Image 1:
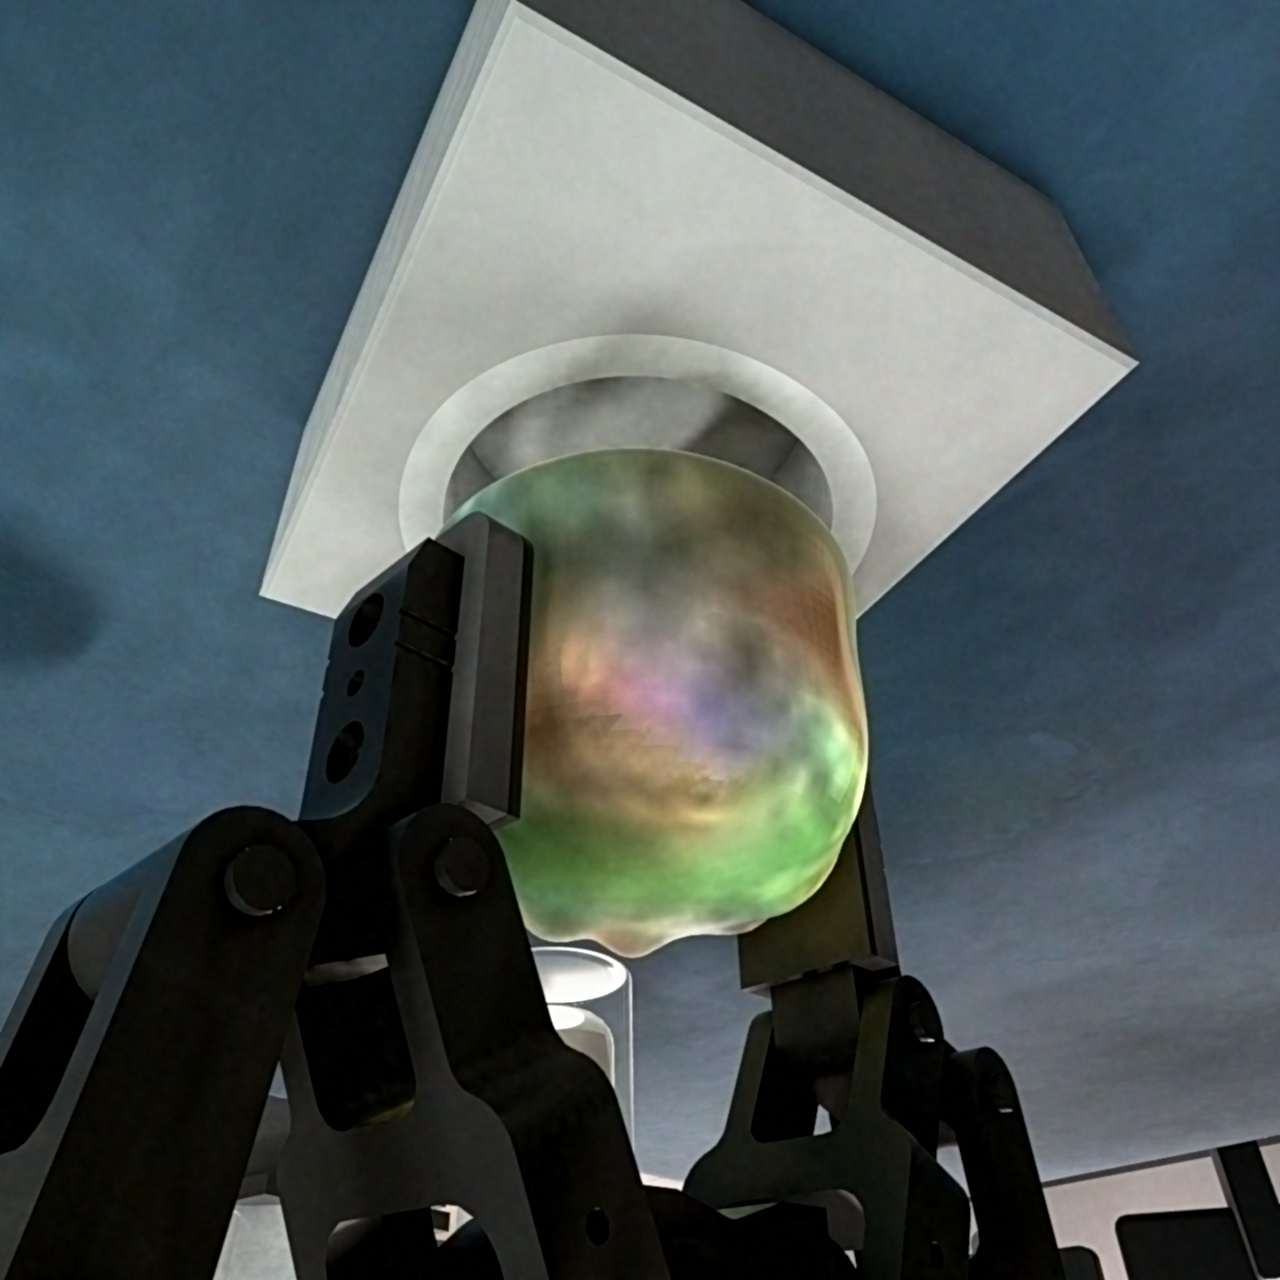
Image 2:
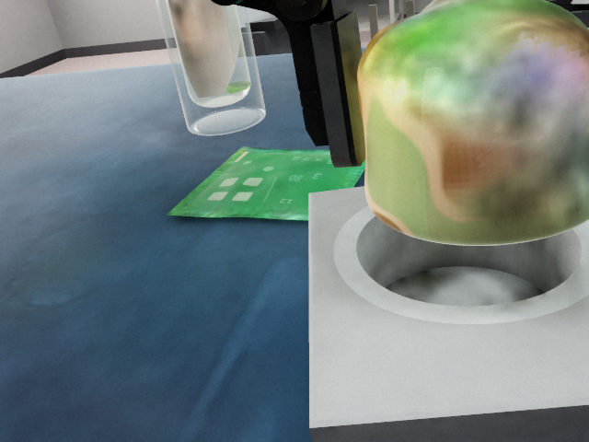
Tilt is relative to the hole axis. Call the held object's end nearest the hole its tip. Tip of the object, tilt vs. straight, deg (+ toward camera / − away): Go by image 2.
3°

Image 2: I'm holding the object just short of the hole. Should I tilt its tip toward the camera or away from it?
Away from the camera.

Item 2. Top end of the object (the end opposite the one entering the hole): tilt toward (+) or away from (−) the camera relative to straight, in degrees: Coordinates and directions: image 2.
-3°

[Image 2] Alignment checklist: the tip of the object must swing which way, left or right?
left

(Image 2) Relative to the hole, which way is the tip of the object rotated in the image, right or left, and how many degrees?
Right, 3 degrees

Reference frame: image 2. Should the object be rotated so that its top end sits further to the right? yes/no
yes

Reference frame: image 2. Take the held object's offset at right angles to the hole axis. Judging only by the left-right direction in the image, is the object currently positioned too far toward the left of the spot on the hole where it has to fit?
No

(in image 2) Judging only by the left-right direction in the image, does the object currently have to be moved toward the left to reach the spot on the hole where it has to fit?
Yes

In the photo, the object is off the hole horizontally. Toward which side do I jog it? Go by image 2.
The left side

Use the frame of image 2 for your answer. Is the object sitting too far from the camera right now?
No

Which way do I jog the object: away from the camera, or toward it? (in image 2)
away

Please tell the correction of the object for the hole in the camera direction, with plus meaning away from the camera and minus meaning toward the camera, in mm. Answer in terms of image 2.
+3.9 mm
